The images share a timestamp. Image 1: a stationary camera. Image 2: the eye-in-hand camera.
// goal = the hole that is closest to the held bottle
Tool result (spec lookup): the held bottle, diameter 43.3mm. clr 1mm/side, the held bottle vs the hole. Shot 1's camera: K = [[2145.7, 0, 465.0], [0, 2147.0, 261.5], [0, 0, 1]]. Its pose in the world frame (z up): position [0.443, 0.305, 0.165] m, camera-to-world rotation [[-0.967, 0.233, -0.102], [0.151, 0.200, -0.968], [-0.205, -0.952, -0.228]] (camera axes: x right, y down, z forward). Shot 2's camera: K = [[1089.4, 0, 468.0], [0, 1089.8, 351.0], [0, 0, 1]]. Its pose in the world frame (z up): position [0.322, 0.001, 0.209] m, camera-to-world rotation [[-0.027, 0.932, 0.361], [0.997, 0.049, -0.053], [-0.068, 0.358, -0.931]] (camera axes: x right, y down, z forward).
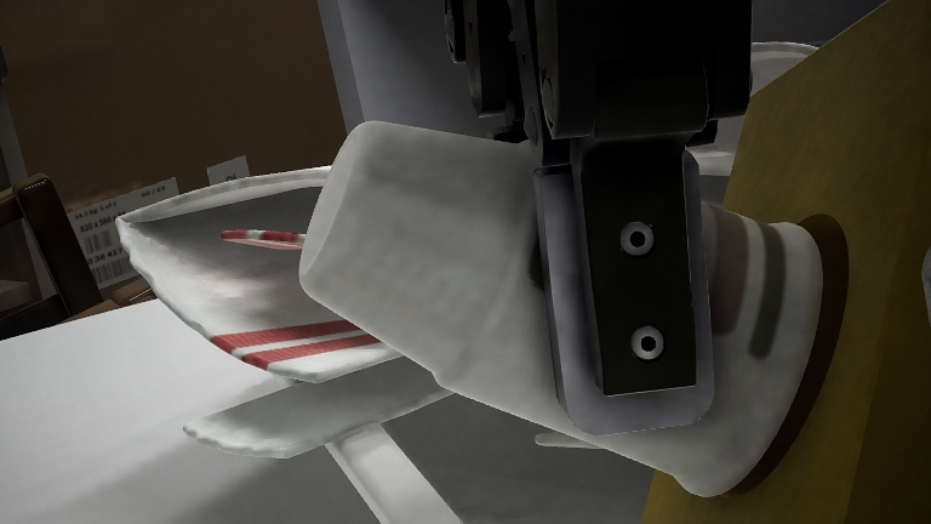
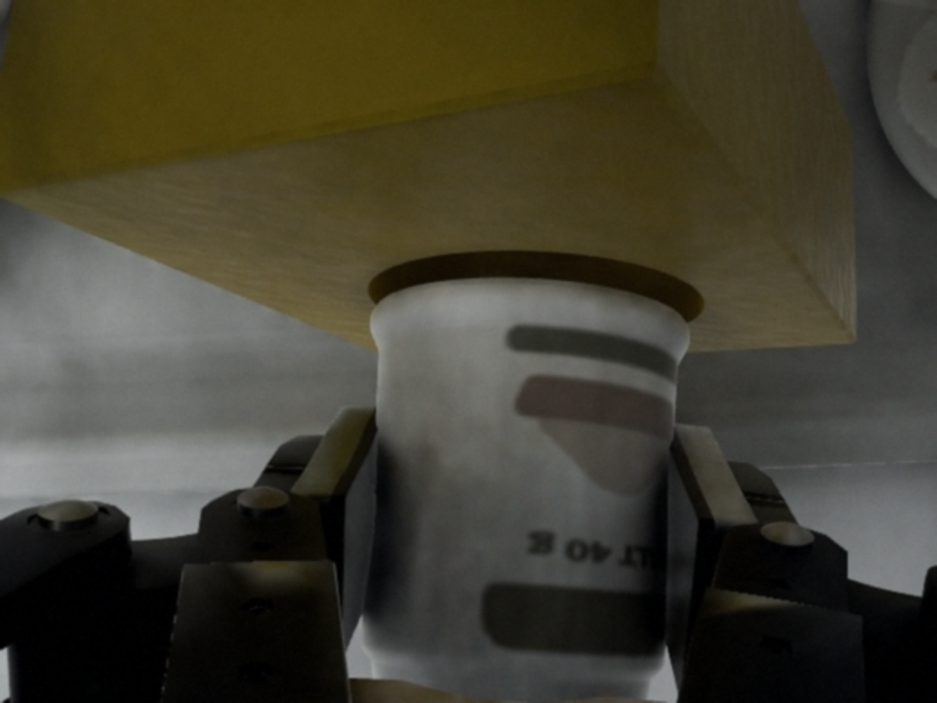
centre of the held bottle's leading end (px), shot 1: (752, 362)
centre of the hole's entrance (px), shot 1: (772, 354)
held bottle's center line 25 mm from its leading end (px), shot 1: (603, 306)
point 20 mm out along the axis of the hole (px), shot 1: (653, 310)
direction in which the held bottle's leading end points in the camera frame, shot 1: [0.92, 0.34, 0.21]
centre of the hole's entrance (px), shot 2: (534, 303)
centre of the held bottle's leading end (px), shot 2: (528, 323)
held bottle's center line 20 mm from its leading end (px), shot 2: (521, 468)
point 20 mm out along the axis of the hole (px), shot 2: (527, 449)
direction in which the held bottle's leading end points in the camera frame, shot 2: [0.06, -0.97, 0.23]
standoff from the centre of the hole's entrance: 0.002 m
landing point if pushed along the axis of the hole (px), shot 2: (529, 307)
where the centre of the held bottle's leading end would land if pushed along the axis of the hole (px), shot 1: (765, 367)
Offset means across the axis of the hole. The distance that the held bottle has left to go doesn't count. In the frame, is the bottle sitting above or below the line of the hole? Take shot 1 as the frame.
Below
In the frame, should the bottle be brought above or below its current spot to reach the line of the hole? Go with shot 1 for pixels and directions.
Above
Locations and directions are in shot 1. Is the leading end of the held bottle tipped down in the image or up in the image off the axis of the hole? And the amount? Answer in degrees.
0°
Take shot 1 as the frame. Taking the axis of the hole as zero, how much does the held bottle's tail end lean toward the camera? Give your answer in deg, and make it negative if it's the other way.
0
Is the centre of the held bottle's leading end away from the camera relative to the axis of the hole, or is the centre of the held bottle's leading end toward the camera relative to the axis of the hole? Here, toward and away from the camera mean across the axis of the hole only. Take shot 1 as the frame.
away
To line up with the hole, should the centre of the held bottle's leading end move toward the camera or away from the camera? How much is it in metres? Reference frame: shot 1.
0.001 m toward
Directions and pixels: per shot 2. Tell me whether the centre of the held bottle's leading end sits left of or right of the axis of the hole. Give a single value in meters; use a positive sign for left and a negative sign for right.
0.001
